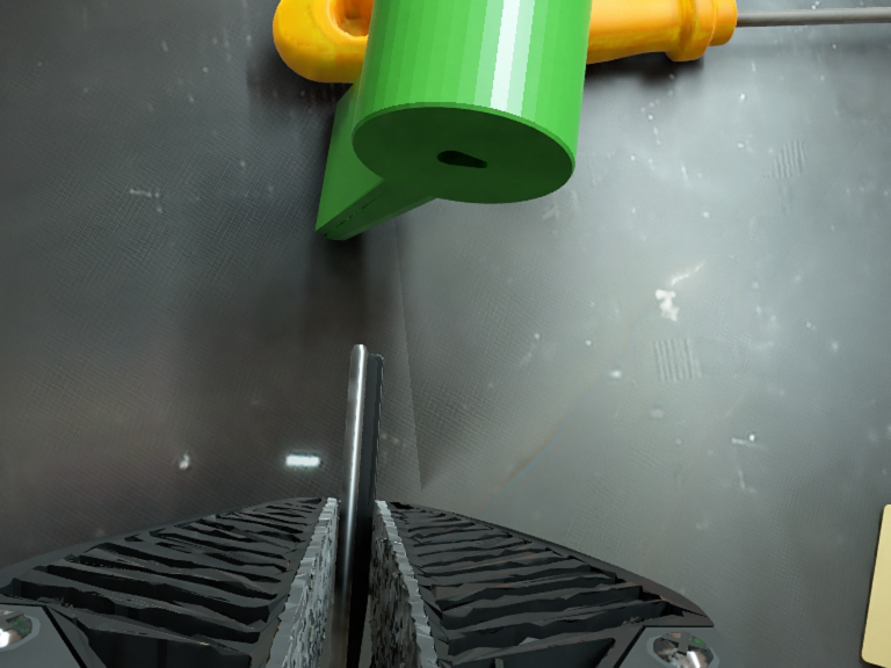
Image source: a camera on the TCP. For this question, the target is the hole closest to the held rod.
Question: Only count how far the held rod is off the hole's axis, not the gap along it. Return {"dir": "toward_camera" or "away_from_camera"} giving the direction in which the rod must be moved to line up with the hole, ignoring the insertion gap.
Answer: {"dir": "away_from_camera"}

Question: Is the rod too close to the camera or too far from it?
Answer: Too close

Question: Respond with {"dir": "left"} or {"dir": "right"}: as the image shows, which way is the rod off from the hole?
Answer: {"dir": "left"}

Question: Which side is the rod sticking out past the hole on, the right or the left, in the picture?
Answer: left

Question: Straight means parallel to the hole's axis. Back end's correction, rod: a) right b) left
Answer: b

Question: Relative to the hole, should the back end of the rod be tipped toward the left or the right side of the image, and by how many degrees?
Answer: Toward the left side, 4.6 degrees

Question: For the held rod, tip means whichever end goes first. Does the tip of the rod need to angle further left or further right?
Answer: Further right
